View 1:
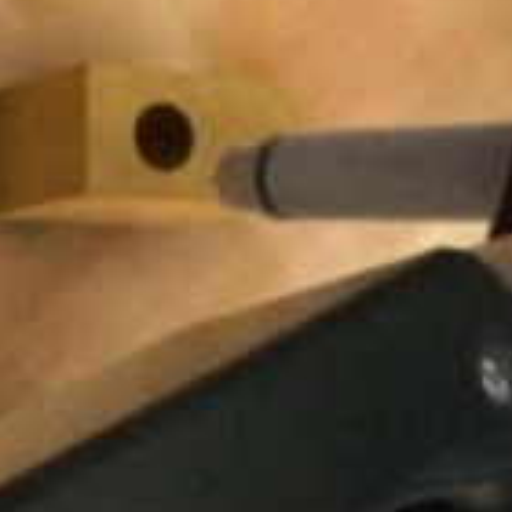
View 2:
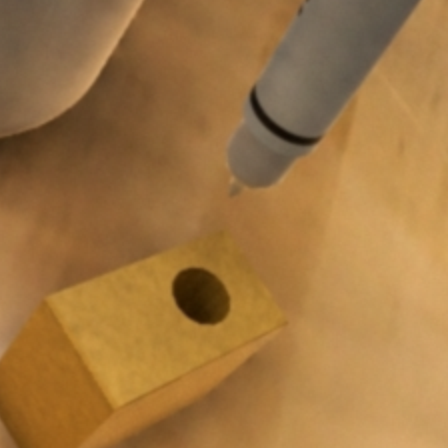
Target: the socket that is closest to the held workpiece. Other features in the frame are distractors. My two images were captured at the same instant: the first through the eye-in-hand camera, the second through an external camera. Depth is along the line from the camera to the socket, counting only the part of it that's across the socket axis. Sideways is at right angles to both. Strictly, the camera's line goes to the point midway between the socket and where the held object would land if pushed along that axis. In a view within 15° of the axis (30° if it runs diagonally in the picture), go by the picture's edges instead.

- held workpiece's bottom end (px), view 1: (207, 181)
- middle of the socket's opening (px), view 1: (164, 137)
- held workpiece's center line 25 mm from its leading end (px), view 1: (336, 174)
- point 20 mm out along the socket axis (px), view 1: (252, 115)
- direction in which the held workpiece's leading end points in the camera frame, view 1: [-0.69, 0.08, 0.71]
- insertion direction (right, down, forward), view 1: [-0.67, 0.17, 0.72]
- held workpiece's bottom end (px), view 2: (231, 195)
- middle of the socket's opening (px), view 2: (201, 295)
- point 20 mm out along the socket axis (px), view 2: (272, 223)
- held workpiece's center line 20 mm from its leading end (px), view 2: (299, 94)
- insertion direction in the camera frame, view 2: [-0.53, 0.44, 0.73]
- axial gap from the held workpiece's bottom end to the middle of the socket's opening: 13.9 mm
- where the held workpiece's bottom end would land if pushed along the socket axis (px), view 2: (186, 247)
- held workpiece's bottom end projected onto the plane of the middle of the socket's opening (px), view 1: (147, 193)

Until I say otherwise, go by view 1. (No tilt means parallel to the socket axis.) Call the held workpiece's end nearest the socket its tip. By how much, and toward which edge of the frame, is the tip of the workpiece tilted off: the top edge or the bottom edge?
5° toward the top edge

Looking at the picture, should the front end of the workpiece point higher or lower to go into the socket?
lower

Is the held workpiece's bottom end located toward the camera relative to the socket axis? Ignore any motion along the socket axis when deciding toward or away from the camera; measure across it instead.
yes

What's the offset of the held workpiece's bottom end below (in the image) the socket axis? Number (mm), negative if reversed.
+6.8

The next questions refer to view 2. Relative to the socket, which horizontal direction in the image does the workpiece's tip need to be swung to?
Left

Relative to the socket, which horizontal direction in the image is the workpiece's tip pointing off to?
Right

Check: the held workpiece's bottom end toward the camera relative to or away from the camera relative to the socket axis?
away
